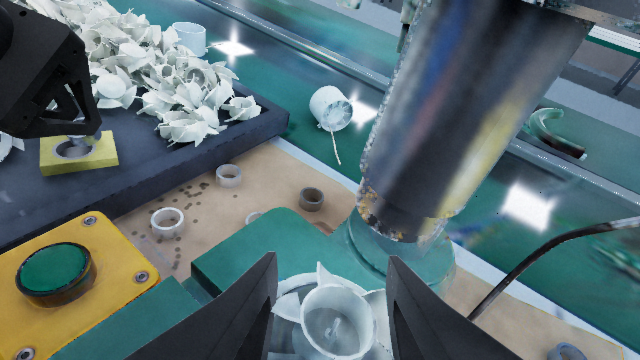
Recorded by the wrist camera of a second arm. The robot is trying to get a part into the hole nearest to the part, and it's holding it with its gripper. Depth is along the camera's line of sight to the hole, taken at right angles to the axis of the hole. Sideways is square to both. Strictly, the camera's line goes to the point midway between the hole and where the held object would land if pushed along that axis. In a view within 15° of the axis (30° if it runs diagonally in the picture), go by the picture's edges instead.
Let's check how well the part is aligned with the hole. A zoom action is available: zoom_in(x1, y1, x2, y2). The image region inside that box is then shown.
zoom_in(20, 80, 130, 190)
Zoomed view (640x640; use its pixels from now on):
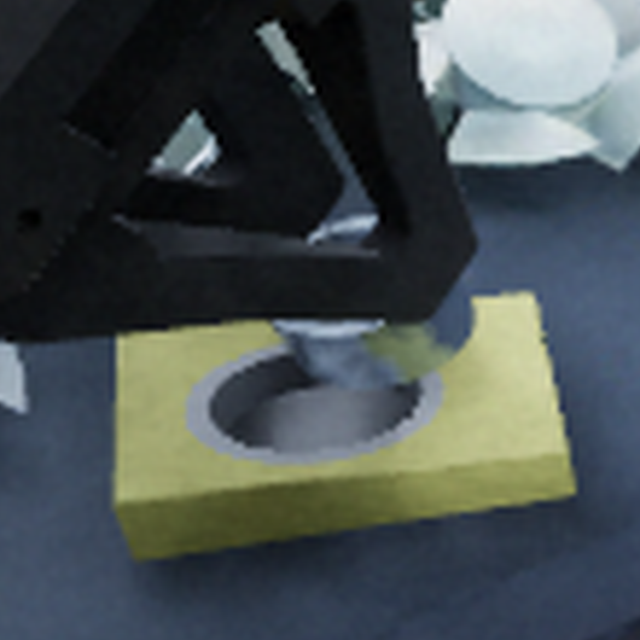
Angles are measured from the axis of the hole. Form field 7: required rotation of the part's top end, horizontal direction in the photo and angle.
Right, 12°
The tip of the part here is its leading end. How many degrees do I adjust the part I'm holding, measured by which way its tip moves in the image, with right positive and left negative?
-12°
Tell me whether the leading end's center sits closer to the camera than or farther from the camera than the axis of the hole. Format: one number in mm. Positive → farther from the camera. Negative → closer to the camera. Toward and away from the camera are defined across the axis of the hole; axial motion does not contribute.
6.2
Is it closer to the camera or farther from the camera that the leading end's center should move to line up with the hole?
Closer
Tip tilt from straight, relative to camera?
9° away from the camera.
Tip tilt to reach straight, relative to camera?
9° toward the camera.
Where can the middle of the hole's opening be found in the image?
(317, 398)
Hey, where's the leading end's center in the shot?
(385, 329)
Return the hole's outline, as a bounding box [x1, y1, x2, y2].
[208, 348, 421, 452]
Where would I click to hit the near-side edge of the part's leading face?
(404, 383)
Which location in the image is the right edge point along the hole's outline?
(421, 384)
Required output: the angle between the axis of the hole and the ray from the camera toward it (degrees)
55°
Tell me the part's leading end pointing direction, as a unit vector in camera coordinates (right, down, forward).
[-0.14, 0.59, 0.80]
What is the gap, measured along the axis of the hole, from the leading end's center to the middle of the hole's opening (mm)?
6.1 mm
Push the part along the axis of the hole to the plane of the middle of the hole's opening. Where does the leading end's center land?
(394, 363)
